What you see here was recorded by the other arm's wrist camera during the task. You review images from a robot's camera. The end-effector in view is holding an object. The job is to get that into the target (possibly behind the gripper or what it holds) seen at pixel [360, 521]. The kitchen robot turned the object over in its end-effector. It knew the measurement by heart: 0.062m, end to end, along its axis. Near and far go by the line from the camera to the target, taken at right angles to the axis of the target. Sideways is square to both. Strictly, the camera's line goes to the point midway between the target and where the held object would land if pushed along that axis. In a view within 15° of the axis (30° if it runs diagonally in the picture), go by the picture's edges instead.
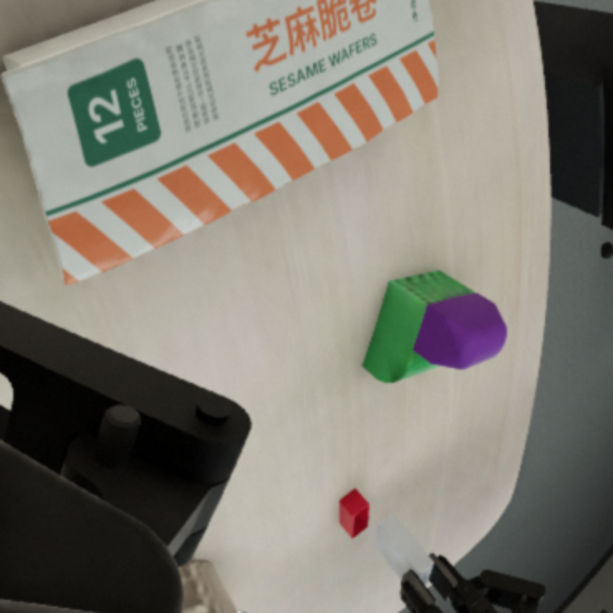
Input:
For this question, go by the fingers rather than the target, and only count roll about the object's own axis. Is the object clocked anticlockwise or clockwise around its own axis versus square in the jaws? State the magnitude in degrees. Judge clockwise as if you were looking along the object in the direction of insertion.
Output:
anticlockwise, 2 deg

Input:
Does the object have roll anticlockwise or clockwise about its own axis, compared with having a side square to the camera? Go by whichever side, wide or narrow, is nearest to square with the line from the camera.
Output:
clockwise

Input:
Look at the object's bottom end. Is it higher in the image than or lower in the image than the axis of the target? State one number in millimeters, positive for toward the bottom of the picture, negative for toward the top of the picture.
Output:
-9.3

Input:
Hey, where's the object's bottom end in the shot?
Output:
(382, 529)

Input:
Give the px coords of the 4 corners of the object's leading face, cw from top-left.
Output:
(377, 522), (391, 512), (387, 534), (373, 545)

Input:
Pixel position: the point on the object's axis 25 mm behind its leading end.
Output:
(399, 548)

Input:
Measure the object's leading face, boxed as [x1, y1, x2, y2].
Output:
[373, 512, 391, 545]

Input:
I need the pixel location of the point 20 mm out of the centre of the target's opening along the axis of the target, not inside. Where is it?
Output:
(373, 537)

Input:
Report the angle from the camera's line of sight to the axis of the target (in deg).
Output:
66 deg

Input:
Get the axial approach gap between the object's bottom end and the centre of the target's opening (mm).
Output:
15.2 mm

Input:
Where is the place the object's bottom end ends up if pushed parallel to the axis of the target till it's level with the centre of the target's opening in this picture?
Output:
(372, 517)
